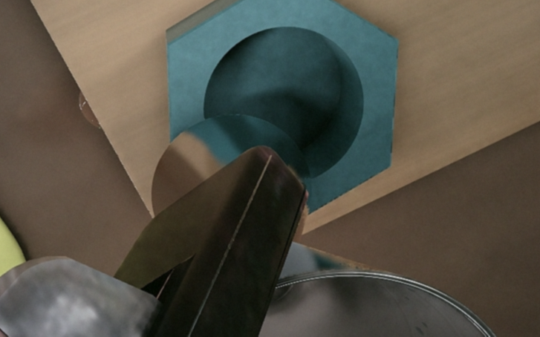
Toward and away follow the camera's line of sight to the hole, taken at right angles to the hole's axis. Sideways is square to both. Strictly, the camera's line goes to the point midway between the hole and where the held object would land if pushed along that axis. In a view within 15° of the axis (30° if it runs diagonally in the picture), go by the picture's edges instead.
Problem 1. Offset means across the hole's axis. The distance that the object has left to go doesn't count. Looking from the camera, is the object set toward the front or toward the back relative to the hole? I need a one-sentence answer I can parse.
It is set toward the back.

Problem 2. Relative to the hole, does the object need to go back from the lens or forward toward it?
Forward toward the lens, 14 mm.

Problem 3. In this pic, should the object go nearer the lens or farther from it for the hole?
Nearer

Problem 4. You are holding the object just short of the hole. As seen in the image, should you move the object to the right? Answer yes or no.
Yes

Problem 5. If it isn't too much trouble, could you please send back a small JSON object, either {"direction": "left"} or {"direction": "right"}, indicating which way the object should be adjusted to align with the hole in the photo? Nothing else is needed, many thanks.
{"direction": "right"}

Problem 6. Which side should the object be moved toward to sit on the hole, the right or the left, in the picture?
right

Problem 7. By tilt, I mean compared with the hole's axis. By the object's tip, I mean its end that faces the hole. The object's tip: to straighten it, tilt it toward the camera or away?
Toward, by 4.2°.

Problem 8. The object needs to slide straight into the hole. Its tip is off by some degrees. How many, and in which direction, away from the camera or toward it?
4.2 degrees, away from the camera.

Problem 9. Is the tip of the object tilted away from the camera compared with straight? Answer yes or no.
yes
